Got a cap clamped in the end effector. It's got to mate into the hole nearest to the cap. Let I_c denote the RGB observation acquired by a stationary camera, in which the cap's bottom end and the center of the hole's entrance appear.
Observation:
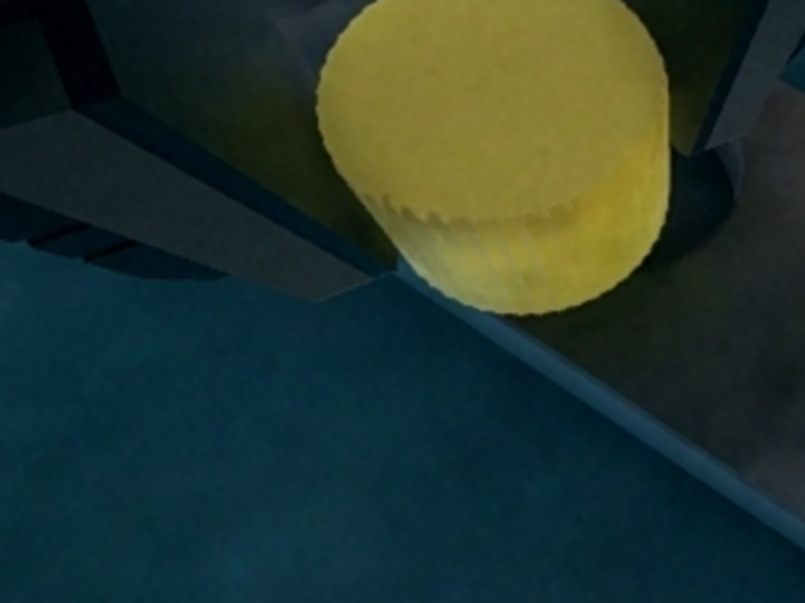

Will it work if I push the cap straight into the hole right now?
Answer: No. Shift the cap 9.7 mm to the right and 3.9 mm away from the viewer. Then guide it straight in.

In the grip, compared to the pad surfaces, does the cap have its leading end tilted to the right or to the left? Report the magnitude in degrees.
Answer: 0 degrees

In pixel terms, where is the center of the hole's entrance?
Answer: (615, 156)

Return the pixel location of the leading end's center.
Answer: (536, 192)

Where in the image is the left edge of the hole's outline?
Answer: (480, 179)

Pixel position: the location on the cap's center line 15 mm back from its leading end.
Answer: (508, 108)

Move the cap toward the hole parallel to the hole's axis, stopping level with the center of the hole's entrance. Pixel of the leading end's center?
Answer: (538, 198)
